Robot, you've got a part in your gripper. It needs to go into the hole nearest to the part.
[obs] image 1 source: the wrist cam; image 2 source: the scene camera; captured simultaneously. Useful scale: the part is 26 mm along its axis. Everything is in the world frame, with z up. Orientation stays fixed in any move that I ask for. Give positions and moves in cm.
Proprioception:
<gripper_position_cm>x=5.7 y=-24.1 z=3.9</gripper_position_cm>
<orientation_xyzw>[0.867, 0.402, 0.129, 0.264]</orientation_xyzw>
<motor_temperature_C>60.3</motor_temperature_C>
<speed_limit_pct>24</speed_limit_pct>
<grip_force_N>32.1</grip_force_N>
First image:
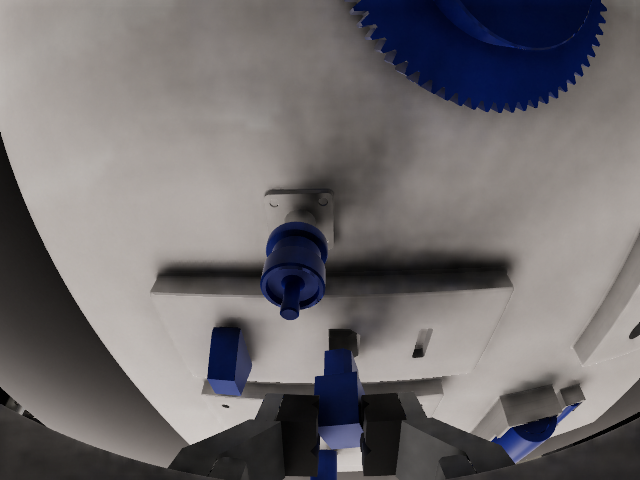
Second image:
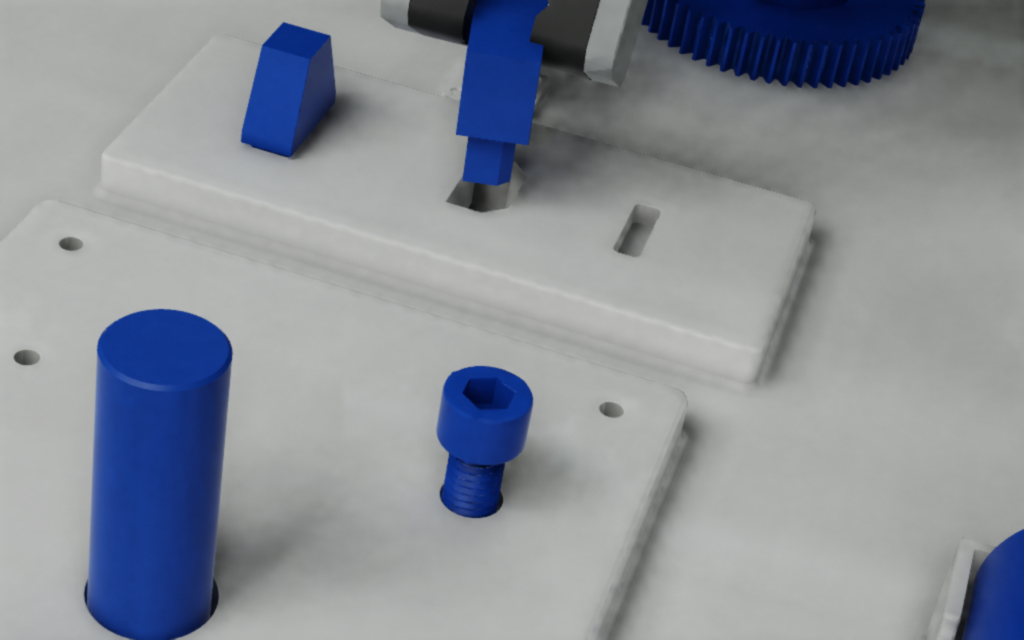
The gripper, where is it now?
x=5.7 y=-24.1 z=3.9
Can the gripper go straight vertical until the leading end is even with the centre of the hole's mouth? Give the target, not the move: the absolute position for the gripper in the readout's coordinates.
x=5.7 y=-24.1 z=3.3
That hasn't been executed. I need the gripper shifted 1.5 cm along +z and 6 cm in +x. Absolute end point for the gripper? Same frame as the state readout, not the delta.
x=11.7 y=-24.1 z=5.4
